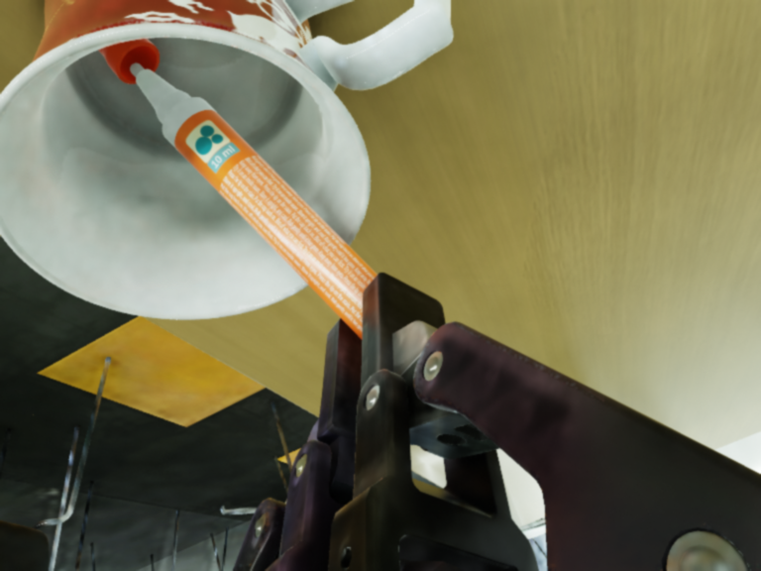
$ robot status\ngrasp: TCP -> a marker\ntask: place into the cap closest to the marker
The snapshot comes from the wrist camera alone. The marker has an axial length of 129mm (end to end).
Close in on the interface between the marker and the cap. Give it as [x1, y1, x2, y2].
[80, 0, 220, 140]
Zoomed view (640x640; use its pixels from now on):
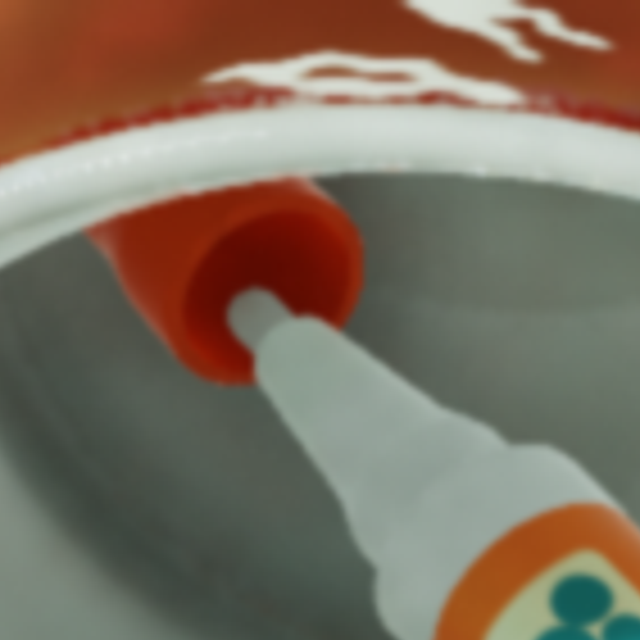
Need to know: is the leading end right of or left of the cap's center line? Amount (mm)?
Left, 1.7 mm
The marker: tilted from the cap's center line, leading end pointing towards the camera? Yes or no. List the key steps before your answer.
Leading end at (245, 305)
30 mm back along its center line: (536, 601)
If it were straight, that would be at (542, 609)
The difference has a component of 9.1 px towards the camera
At about 8.49 px/mm, that's 9.1 / 8.49 = 1.1 mm
Its tail end leans asin(1.1 / 30) = 2° that way, so its leading end points away from the camera
Answer: No
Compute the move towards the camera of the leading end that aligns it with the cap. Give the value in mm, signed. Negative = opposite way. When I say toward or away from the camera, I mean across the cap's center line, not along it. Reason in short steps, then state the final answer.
Leading end at (245, 305), cap at (268, 292)
Gap along the axis ≈ 1.6 mm
Pushed straight in, it lands at (230, 290)
Its miss has a component of 28.0 px towards the camera
Scale that way ≈ 11.03 px/mm
Offset = 28.0 / 11.03 = 2.5 mm
Answer: -2.5
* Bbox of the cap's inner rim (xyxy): [183, 210, 349, 370]
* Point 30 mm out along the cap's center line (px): (560, 590)
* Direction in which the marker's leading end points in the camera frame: [-0.70, -0.70, 0.12]
